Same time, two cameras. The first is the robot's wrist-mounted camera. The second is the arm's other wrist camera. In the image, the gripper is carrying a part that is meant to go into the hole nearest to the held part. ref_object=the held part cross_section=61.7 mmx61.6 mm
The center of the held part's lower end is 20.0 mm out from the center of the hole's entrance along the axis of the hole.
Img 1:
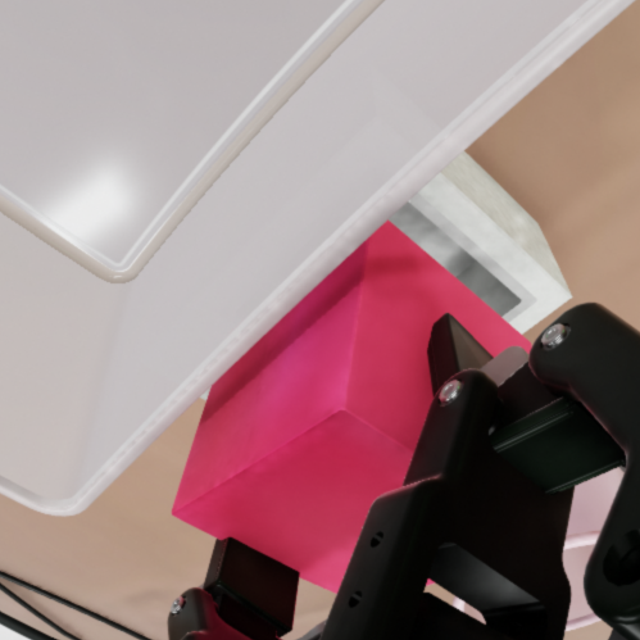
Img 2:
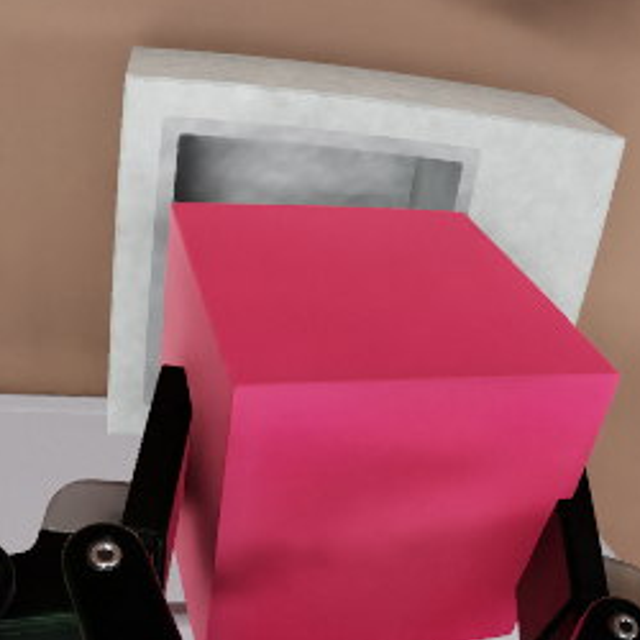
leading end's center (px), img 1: (378, 337)
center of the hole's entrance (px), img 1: (379, 307)
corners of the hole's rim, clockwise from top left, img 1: (234, 313), (378, 176), (522, 301), (381, 406)
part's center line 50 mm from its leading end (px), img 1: (361, 488)
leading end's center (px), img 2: (304, 337)
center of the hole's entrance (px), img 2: (306, 280)
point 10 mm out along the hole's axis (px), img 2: (313, 298)
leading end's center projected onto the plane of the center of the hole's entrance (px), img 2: (291, 299)
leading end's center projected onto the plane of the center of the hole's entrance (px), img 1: (374, 293)
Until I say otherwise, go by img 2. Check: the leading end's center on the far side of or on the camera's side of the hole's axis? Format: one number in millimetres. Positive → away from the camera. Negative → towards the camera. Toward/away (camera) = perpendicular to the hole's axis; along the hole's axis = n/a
3.3
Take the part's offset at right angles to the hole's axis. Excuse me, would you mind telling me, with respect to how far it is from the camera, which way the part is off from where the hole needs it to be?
Too far from the camera
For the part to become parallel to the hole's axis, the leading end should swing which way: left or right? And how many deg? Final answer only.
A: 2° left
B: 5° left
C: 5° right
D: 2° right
C
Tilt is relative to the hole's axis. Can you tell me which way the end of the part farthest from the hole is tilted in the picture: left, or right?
Right
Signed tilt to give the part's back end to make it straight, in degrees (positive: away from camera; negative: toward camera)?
-7°
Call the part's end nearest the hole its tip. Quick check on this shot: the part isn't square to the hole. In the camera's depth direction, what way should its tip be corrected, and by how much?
Away from the camera, 7°
